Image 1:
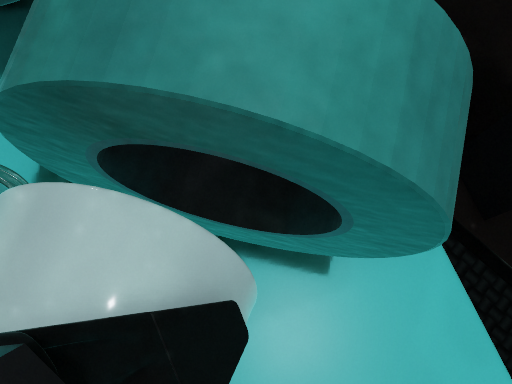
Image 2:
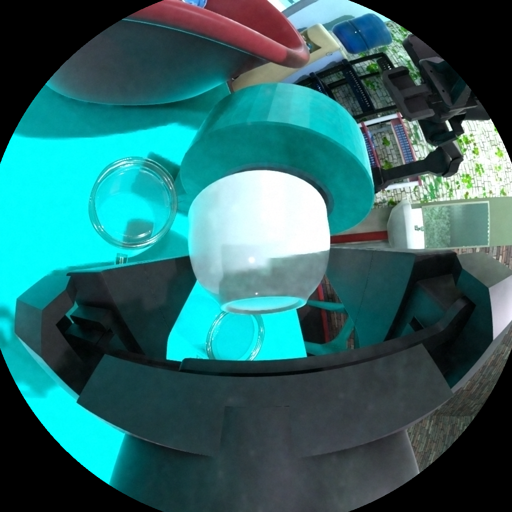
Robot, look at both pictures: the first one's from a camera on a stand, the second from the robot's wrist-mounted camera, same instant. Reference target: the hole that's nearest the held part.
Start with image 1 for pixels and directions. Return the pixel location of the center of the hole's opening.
(219, 196)
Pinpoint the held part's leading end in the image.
(125, 264)
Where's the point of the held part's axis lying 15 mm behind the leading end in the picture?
(107, 309)
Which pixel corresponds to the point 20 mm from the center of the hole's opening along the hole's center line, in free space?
(203, 253)
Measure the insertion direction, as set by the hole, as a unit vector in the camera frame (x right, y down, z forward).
[0.24, -0.93, 0.27]
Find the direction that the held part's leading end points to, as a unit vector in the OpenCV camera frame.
[0.20, -0.80, 0.57]
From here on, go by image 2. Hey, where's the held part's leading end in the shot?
(257, 225)
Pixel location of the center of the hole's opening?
(274, 202)
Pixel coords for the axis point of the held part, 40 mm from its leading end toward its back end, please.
(262, 289)
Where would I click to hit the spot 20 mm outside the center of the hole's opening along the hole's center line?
(270, 226)
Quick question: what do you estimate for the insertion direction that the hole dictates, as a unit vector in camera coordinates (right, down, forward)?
[0.18, -0.96, 0.23]
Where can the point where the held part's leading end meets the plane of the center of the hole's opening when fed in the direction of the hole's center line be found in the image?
(266, 184)
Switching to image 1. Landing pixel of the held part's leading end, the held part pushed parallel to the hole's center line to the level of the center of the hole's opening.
(154, 170)
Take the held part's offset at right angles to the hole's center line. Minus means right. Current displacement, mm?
22.8 mm
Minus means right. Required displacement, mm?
-22.8 mm
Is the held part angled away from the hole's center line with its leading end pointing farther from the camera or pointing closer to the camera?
Farther
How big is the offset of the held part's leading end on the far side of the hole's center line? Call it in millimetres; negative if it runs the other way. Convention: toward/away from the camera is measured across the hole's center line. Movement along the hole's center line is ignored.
-9.1
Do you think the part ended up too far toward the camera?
Yes
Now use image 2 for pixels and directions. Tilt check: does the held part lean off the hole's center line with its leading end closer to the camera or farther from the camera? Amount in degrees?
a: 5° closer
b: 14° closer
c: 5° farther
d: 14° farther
d
